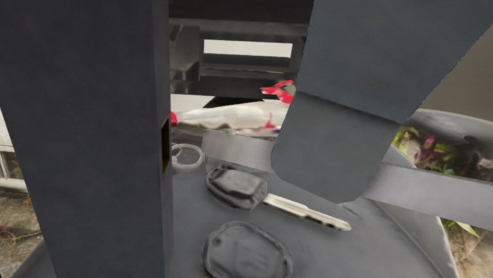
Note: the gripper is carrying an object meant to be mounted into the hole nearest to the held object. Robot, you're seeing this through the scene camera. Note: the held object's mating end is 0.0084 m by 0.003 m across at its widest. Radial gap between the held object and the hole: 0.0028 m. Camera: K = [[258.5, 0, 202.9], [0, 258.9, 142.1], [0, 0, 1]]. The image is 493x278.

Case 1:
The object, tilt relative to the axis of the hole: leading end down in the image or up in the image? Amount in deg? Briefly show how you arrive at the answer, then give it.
Leading end at (203, 141)
50 mm back along its center line: (400, 185)
If it were straight, that would be at (373, 154)
The difference has a component of 26.2 px down in the image
At about 3.88 px/mm, that's 26.2 / 3.88 = 6.8 mm
Its back end leans asin(6.8 / 50) = 8° that way, so its leading end points up in the image
So: Up, 8°

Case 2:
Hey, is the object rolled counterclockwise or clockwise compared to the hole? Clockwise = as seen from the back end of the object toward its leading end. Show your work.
Across its leading end, its midline runs from (201, 151) to (205, 130)
Matched to the hole, that would run from (203, 150) to (203, 131)
So it's rolled about 21° clockwise
So: Clockwise

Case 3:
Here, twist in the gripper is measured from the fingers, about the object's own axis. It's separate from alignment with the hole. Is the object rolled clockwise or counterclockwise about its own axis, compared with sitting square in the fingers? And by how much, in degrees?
Clockwise, 7°

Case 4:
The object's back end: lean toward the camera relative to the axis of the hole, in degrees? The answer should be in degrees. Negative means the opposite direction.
22

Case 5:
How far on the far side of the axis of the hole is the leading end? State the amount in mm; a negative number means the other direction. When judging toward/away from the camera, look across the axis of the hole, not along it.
6.9

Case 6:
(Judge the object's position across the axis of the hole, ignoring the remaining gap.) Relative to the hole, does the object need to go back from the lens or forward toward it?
Forward toward the lens, 6.9 mm.

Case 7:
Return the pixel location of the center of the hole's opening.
(165, 145)

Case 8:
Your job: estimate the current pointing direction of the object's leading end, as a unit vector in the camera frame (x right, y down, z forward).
[-0.88, -0.20, 0.43]

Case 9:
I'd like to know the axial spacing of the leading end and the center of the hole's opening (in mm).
10.1 mm

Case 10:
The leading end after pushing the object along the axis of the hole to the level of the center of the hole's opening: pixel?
(171, 138)
